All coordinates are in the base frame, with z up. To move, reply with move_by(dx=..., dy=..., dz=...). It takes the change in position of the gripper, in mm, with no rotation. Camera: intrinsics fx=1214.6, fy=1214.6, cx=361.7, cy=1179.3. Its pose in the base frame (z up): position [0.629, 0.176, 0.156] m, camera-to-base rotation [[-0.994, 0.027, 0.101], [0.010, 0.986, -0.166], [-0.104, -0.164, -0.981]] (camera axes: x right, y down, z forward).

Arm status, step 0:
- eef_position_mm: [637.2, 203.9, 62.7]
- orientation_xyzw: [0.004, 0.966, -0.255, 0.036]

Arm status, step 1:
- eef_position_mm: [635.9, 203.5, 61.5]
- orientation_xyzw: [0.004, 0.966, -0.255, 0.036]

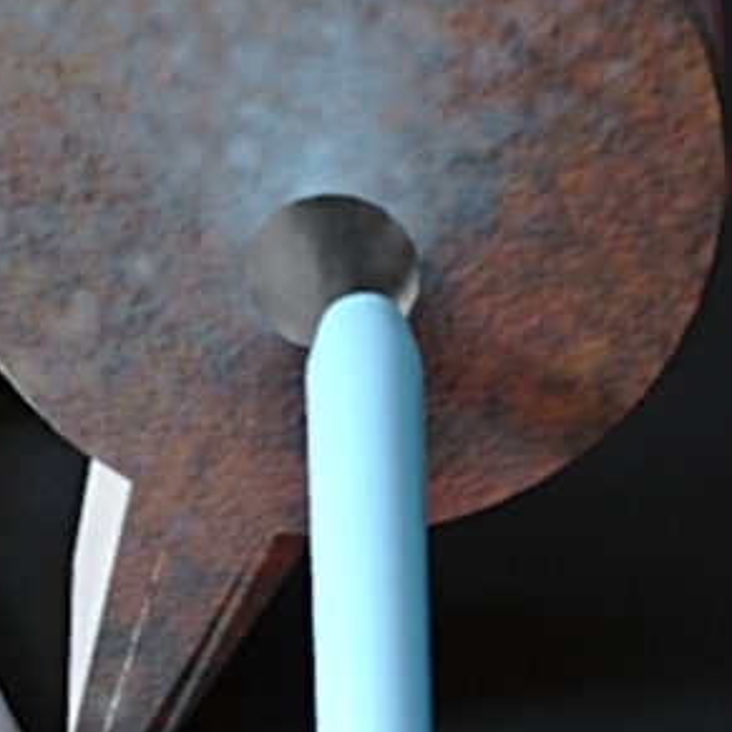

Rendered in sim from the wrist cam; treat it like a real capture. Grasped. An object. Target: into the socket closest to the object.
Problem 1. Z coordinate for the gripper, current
61.5 mm
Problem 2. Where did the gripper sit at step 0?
[637.2, 203.9, 62.7]
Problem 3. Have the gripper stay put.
move_by(dx=0.0, dy=0.0, dz=0.0)
